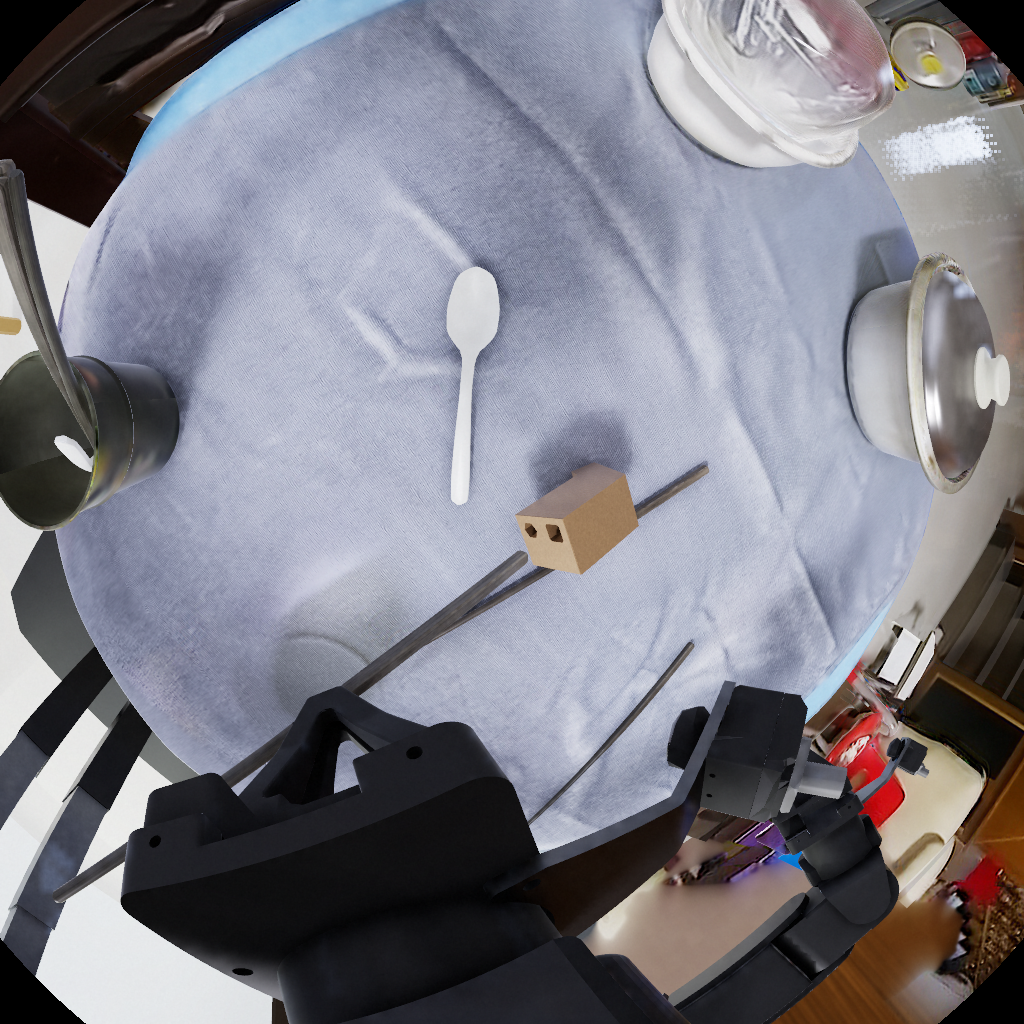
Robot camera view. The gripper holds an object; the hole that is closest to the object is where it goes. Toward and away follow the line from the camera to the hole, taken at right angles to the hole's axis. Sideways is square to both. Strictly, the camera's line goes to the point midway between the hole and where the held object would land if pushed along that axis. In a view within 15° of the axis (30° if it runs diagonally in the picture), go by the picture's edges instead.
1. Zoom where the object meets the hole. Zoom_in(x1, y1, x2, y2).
zoom_in(460, 480, 600, 620)
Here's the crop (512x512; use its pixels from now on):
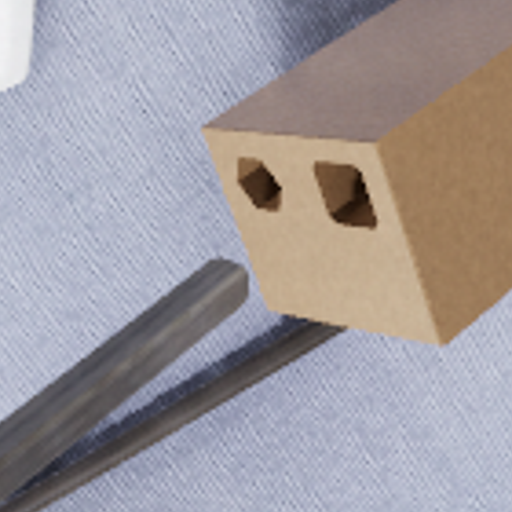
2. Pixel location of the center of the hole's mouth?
[345, 195]
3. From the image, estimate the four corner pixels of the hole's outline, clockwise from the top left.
[309, 160], [359, 165], [381, 230], [331, 223]
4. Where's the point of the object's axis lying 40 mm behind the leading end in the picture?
[44, 427]
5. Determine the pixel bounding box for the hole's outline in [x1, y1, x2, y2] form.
[309, 160, 381, 230]
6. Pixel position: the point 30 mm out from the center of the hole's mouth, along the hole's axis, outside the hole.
[199, 299]
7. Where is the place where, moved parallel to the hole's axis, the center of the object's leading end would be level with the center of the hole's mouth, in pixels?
[367, 180]
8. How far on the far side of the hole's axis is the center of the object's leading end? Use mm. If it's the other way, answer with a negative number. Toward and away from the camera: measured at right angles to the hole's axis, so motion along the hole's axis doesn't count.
-6.6
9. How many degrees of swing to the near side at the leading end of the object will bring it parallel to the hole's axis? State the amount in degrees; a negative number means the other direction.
12.4
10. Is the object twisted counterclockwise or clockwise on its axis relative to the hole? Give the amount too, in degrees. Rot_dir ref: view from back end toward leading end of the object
Can't tell exactly from this view: somewhere between 29.0° clockwise and 7.0° counterclockwise. I'd look again from closer, or from another side.
